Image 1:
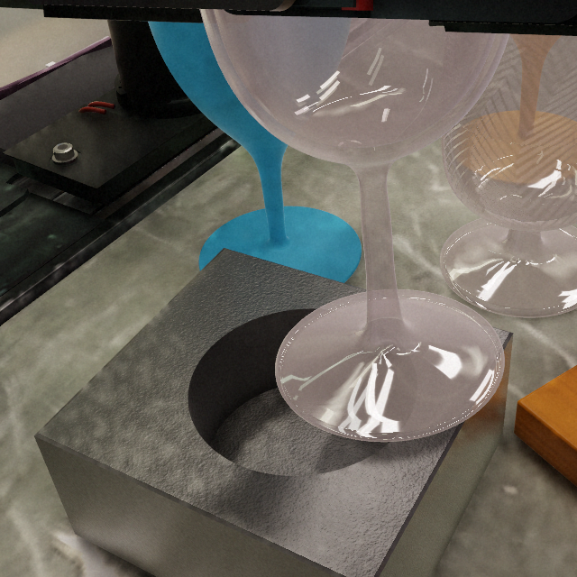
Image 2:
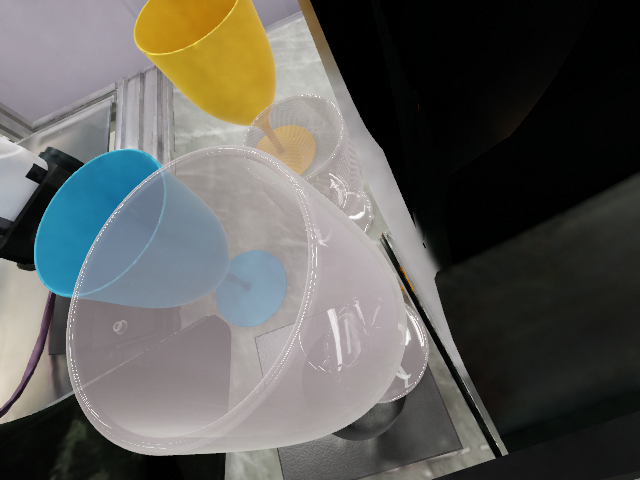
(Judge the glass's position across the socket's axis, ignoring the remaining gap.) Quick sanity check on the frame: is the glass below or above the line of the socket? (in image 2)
Above

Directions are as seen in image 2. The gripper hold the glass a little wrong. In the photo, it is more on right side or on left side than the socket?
Right side

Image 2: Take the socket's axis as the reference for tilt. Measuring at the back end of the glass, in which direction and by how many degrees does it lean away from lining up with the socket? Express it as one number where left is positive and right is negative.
+5°

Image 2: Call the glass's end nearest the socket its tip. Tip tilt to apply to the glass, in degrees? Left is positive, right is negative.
+5°

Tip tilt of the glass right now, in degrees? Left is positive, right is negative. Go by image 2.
-5°
